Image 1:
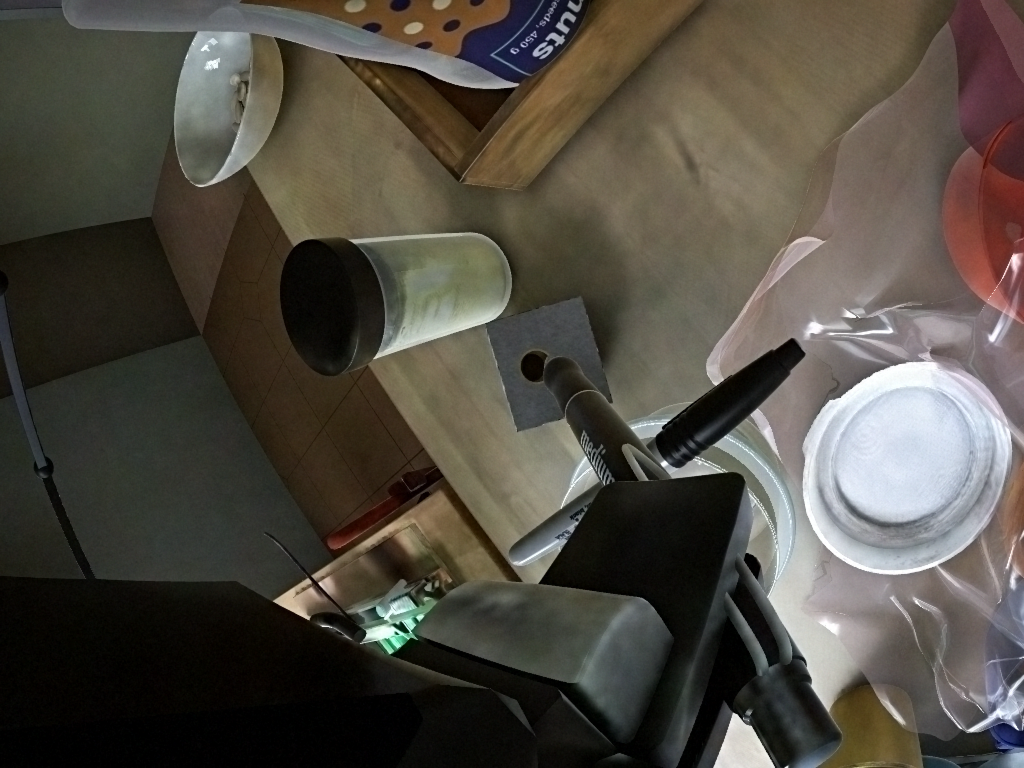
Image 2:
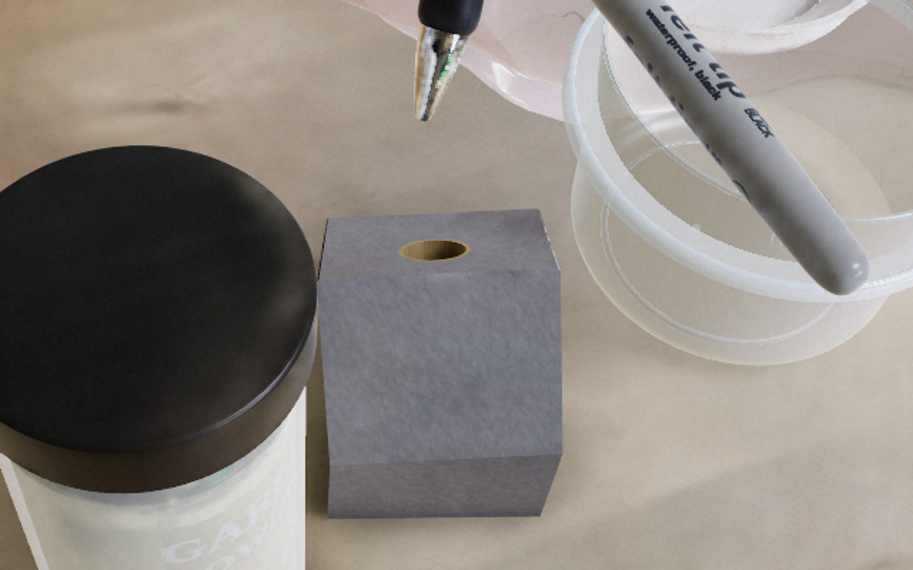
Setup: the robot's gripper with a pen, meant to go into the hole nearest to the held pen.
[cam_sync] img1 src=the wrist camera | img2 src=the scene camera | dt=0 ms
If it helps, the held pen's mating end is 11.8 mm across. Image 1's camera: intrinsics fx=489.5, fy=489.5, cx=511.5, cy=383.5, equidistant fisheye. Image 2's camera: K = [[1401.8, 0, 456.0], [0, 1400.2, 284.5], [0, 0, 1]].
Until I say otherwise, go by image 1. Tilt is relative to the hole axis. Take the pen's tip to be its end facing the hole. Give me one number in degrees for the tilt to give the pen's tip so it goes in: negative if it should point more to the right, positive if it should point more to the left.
-3.4°

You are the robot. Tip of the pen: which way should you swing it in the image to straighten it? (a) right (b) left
a

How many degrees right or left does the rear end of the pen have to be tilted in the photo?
3.4° left.

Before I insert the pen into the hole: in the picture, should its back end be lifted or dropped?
Lifted

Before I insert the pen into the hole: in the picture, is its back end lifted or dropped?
Dropped

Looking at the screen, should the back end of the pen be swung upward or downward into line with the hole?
upward

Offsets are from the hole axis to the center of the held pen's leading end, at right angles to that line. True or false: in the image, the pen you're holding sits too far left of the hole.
False

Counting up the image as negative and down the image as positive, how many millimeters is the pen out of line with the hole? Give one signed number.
-2 mm

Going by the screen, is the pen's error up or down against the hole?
The error is up on the screen.
